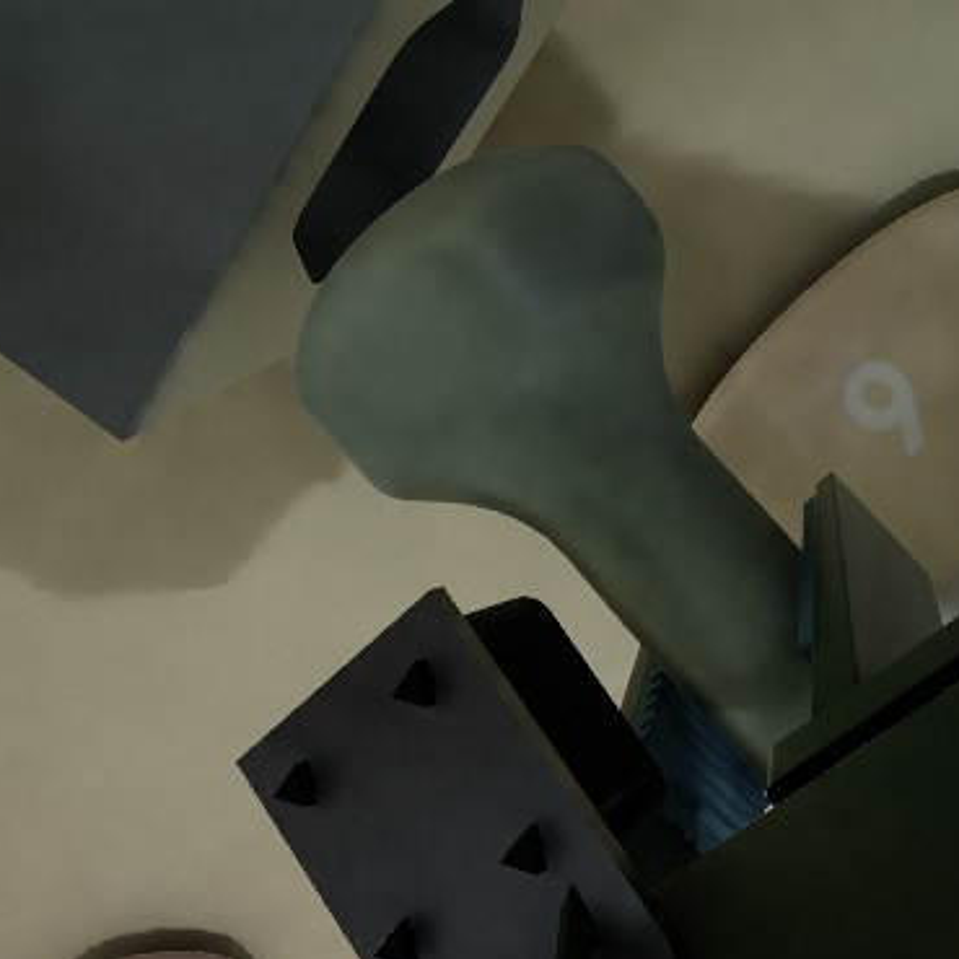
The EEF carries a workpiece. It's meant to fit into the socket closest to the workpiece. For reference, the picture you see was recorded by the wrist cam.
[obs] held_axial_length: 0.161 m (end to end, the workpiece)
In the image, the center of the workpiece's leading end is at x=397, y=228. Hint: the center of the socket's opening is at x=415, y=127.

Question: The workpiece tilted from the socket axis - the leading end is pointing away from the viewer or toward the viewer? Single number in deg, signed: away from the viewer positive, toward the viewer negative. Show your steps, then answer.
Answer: If it were straight, the workpiece would be seen about 78° from end-on
It's seen about 76° from end-on
Its rear end leans 78 - 76 = 2° toward the viewer, so its leading end points away from the viewer
Final answer: 2

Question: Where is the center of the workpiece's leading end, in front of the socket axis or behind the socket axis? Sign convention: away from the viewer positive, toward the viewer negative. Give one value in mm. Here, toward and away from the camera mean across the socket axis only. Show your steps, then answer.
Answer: Leading end at x=397, y=228, socket at x=415, y=127
Gap along the axis ≈ 10.2 mm
Pushed straight in, it lands at x=338, y=183
Its miss has a component of 29.4 px toward the viewer
Scale that way ≈ 1.82 px/mm
Offset = 29.4 / 1.82 = 16.2 mm
Final answer: -16.2

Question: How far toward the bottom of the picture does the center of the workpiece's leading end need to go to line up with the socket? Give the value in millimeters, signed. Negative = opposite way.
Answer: -13.4

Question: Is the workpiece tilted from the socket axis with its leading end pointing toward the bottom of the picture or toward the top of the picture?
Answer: up
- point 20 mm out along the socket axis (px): x=519, y=209
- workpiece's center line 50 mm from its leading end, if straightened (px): x=674, y=442
